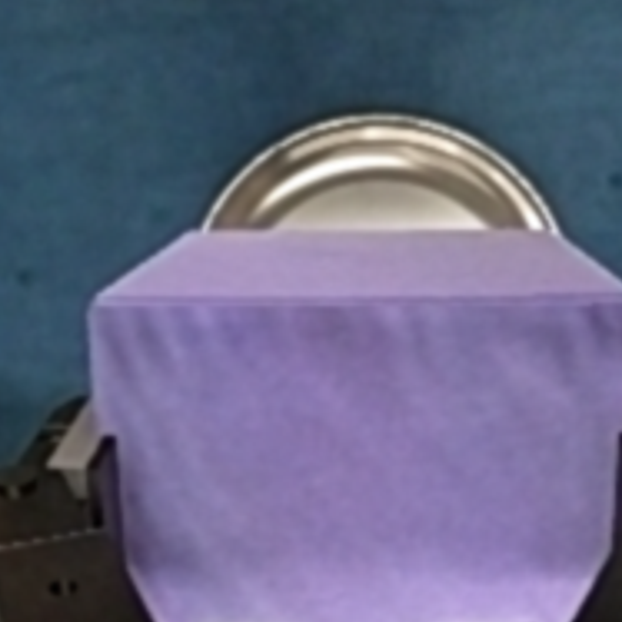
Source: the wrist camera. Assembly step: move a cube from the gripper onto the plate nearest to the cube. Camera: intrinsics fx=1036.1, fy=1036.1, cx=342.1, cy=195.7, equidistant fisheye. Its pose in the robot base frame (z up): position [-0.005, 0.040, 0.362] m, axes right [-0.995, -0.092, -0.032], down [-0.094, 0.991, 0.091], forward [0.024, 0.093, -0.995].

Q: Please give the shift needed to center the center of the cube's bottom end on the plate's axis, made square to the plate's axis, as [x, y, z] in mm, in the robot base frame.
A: [-3.4, 14.1, 0.0]
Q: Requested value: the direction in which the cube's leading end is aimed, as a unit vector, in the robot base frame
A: [0.01, 0.00, -1.00]
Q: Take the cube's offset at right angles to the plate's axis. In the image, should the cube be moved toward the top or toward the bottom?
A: Bottom
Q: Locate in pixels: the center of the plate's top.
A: [379, 320]
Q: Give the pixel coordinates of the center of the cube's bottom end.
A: [371, 414]
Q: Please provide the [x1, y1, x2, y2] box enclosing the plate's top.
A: [222, 161, 537, 469]
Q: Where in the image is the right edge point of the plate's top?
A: [538, 320]
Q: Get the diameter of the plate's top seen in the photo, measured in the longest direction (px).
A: 317 px
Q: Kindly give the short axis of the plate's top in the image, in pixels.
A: 306 px
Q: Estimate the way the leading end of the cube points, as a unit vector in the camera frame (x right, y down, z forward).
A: [0.02, -0.09, 1.00]
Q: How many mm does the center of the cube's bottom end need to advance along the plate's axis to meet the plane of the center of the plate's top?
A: Unclear from nearly end-on: roughly 144 to 181 mm. A side view would settle it.
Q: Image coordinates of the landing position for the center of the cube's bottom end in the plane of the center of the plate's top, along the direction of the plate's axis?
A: [373, 279]
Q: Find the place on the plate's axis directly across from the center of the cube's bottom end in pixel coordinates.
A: [381, 483]
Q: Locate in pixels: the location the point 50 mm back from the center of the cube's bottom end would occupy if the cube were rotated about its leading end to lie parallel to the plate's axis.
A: [368, 514]
